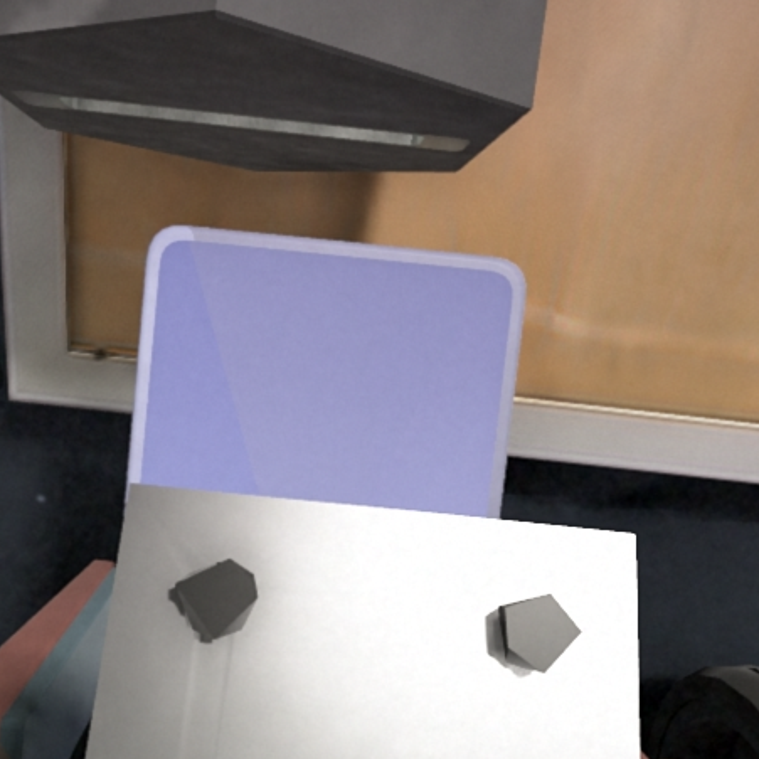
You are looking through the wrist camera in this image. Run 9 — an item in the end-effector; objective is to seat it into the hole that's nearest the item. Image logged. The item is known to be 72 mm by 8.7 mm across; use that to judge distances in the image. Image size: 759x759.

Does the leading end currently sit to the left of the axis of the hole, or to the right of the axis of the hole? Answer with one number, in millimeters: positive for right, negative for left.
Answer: 21.2

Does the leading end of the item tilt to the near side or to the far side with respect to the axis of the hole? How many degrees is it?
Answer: far side, 3°

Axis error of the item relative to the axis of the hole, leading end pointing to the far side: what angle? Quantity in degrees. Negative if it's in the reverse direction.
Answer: 3

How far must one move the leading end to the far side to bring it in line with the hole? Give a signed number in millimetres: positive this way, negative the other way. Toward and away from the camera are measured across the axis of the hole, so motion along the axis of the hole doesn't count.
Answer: 11.7

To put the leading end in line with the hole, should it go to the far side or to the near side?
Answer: far side
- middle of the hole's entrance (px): [243, 121]
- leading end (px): [339, 243]
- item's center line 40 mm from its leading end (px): [317, 449]
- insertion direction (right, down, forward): [0.10, -0.99, -0.13]
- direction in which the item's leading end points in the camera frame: [0.10, -0.99, -0.07]
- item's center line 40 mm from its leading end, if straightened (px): [316, 447]
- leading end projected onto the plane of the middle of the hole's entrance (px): [352, 119]
